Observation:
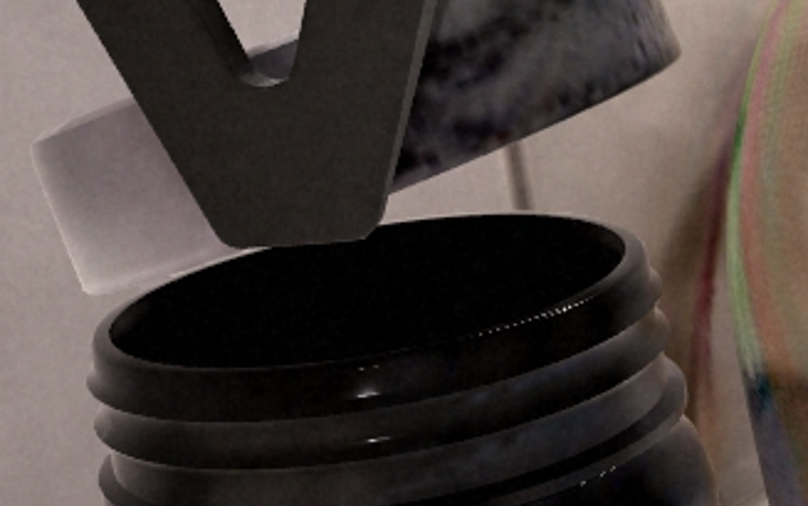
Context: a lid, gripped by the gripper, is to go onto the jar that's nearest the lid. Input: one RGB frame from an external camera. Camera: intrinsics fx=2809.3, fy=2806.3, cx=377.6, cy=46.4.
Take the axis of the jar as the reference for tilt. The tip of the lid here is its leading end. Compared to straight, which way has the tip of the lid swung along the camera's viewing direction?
Toward the camera
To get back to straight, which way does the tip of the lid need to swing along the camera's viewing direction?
Away from the camera
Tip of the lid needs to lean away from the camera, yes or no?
Yes
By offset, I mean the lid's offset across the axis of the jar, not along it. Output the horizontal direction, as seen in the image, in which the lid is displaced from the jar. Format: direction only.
right
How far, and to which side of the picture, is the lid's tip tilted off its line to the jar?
12° to the right
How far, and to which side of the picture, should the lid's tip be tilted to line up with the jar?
12° to the left
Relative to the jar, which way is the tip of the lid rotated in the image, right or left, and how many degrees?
Right, 12 degrees
